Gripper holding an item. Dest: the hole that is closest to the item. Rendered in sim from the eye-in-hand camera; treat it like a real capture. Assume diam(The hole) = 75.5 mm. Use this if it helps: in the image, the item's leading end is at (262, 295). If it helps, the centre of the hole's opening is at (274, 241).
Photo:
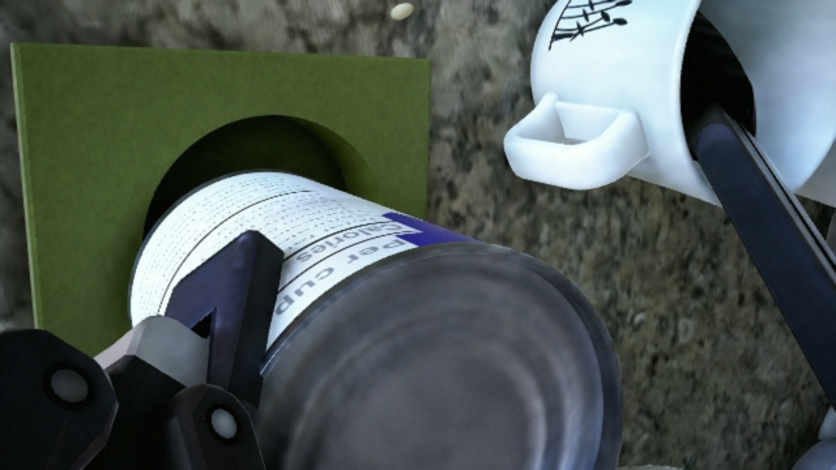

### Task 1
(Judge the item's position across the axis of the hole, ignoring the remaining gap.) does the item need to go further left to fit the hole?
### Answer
no
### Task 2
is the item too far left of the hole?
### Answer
yes
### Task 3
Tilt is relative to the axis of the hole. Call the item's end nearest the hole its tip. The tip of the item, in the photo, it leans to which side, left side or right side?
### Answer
right
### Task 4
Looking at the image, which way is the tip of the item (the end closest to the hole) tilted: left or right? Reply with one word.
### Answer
right
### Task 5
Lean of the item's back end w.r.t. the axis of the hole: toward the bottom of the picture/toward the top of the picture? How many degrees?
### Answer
up, 2°
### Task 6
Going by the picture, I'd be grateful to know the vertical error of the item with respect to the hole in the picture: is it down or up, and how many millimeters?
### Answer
Down, 13.9 mm
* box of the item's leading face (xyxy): [127, 168, 378, 415]
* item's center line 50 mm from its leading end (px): (319, 349)
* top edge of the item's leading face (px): (254, 168)
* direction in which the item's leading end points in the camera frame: [-0.45, -0.18, 0.87]
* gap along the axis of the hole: 6.5 mm
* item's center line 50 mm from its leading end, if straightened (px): (328, 354)
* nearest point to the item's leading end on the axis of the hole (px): (281, 246)
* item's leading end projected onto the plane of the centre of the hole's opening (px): (256, 289)
